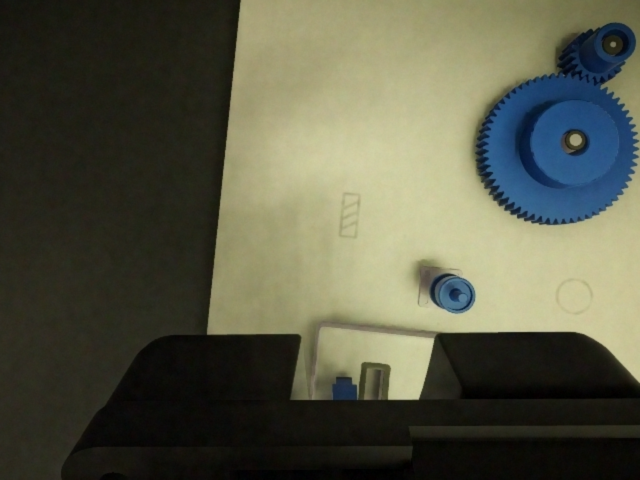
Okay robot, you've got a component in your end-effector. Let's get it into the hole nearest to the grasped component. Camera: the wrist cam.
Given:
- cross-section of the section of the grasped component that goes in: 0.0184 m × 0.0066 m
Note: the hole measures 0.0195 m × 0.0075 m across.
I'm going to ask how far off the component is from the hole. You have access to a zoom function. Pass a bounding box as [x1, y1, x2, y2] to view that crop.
[270, 340, 400, 470]
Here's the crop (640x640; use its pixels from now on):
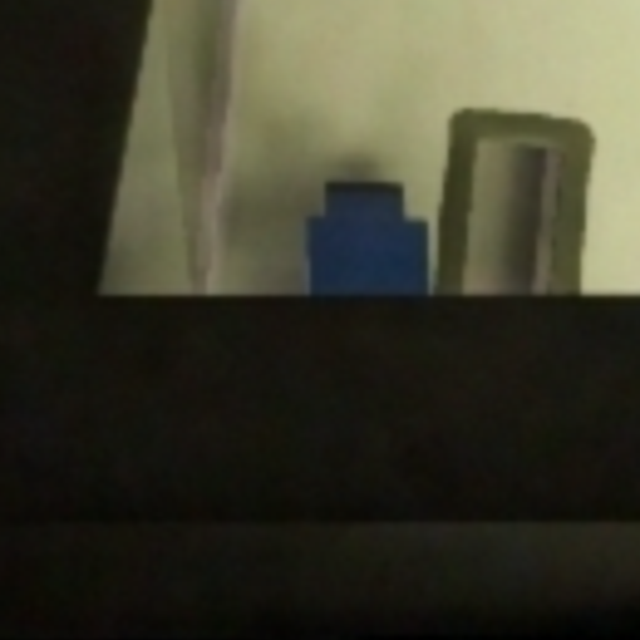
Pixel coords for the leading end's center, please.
(361, 287)
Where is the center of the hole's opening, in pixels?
(509, 257)
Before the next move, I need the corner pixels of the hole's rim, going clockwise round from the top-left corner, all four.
(476, 138), (564, 147), (542, 377), (454, 367)
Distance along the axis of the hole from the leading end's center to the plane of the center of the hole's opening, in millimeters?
1 mm
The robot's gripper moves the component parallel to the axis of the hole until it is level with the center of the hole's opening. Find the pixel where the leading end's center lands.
(361, 281)
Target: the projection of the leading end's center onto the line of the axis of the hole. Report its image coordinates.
(510, 262)
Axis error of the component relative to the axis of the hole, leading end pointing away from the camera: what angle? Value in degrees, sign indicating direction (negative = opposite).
-6
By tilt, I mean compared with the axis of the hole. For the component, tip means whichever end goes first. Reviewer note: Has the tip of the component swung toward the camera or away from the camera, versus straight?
The tip has swung 6° toward the camera.
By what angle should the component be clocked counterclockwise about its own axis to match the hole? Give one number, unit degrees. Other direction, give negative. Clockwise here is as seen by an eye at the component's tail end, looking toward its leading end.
-5
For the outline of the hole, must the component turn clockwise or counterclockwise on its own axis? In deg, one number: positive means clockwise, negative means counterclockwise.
5
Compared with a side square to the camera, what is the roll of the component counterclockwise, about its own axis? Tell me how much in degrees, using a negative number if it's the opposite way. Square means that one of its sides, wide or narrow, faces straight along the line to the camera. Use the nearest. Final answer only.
-4
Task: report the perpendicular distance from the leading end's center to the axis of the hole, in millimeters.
13 mm
